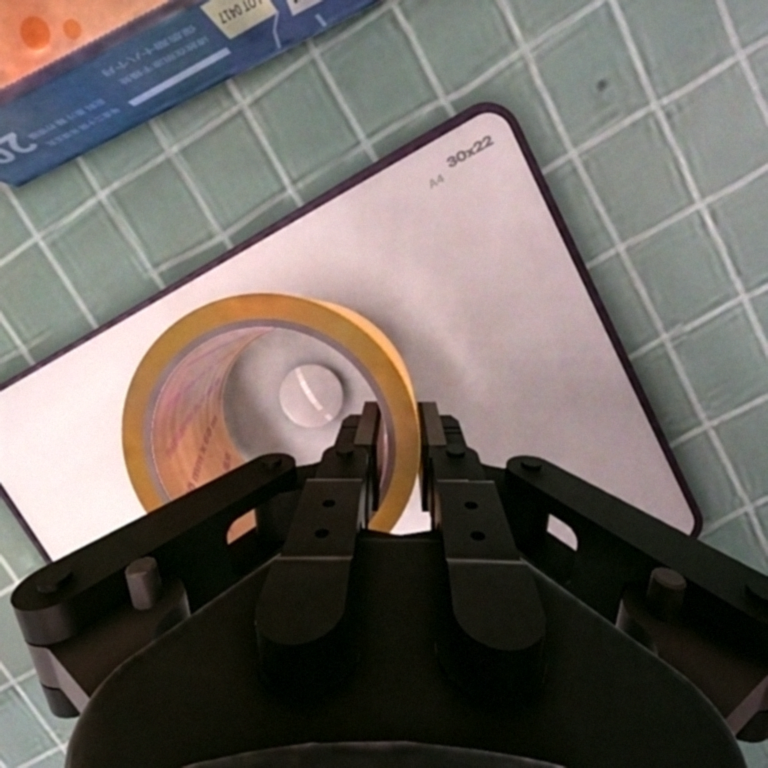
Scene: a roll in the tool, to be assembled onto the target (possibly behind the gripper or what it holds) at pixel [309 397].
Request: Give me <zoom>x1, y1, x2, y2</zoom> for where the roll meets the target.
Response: <zoom>210, 220, 580, 590</zoom>
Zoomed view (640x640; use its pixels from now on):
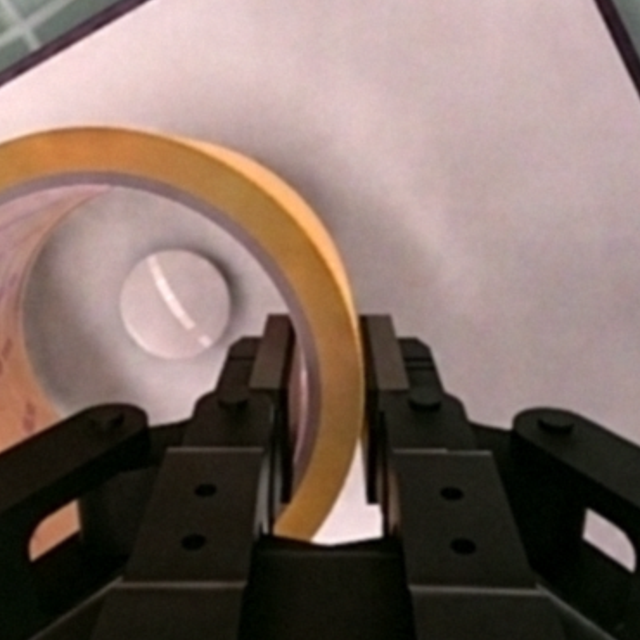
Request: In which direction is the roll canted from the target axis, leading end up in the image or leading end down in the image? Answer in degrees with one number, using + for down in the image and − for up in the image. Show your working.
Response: Leading end at (166, 327)
50 mm back along its center line: (110, 383)
If it were straight, that would be at (110, 381)
The difference has a component of 2.7 px down in the image
At about 5.14 px/mm, that's 2.7 / 5.14 = 0.5 mm
Its back end leans asin(0.5 / 50) = 1° that way, so its leading end points up in the image
So: -1
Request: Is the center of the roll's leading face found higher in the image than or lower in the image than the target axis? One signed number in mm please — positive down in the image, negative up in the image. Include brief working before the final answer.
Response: Leading end at (166, 327), target at (171, 306)
Gap along the axis ≈ 2.7 mm
Pushed straight on, it lands at (169, 325)
Its miss has a component of 18.3 px down in the image
Scale that way ≈ 3.82 px/mm
Offset = 18.3 / 3.82 = 4.8 mm
So: 4.8
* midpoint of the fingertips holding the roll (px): (329, 370)
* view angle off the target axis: 16°
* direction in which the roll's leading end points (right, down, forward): [0.04, -0.16, 0.99]
